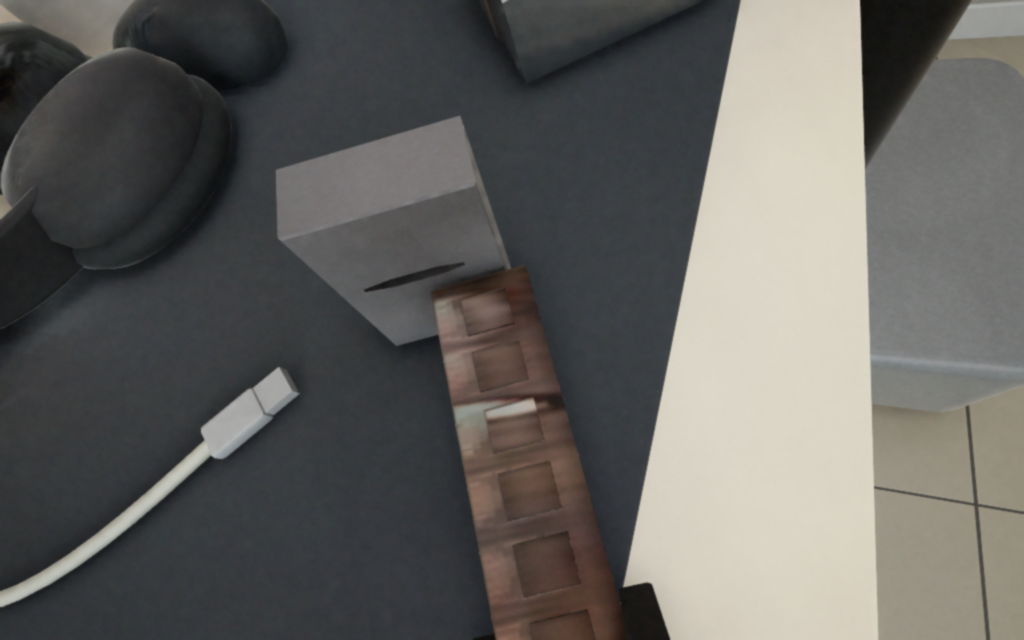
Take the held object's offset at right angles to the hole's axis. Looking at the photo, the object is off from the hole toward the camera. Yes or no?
No
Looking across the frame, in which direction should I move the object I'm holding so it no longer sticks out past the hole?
To the left.
